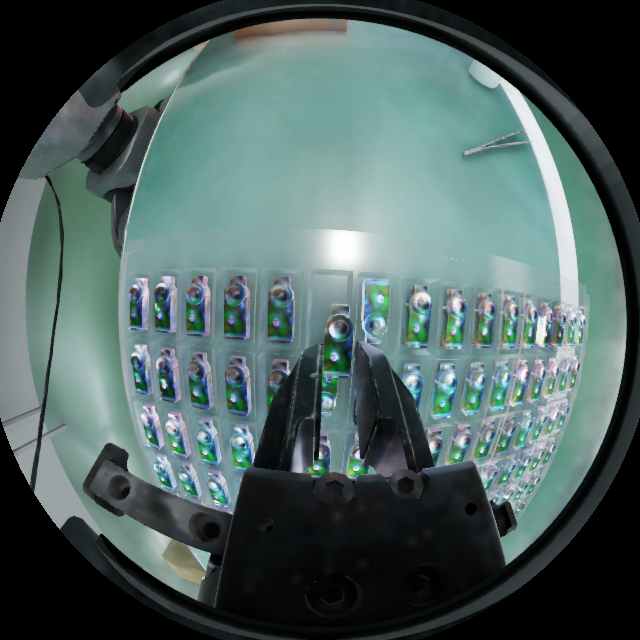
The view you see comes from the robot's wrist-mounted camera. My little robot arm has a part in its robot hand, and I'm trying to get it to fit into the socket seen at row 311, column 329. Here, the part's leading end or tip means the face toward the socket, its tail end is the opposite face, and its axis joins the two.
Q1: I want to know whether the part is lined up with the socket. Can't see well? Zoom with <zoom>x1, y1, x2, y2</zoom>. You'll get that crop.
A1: <zoom>220, 190, 460, 430</zoom>
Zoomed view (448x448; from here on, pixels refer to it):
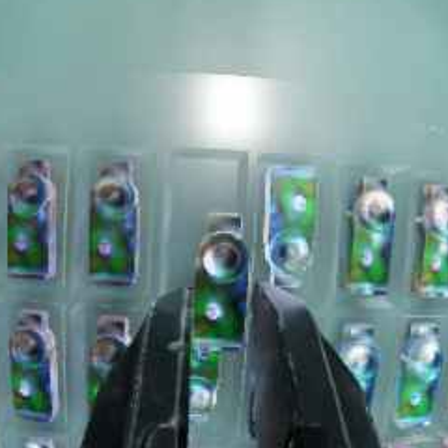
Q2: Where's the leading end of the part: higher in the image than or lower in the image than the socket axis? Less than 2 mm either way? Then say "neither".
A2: lower
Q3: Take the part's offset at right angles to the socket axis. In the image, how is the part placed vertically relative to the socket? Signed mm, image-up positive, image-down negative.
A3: -13 mm
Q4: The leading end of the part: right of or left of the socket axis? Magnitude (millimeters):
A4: right, 4 mm
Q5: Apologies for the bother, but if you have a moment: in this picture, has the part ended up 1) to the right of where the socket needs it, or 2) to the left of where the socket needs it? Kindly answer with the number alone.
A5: 1
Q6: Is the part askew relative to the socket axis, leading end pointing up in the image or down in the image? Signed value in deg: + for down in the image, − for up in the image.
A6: -5
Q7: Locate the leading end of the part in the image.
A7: (220, 277)
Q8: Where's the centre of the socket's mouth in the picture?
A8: (203, 226)
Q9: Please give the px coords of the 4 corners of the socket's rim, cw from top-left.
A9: (166, 146), (248, 151), (240, 305), (158, 301)
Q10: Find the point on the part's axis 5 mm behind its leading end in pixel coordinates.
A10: (221, 282)
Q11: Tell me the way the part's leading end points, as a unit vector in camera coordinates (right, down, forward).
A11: [0.02, -0.15, 0.99]
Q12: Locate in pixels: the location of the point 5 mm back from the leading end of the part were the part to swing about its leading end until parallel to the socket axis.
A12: (222, 281)
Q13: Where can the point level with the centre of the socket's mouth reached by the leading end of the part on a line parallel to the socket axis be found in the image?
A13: (219, 275)
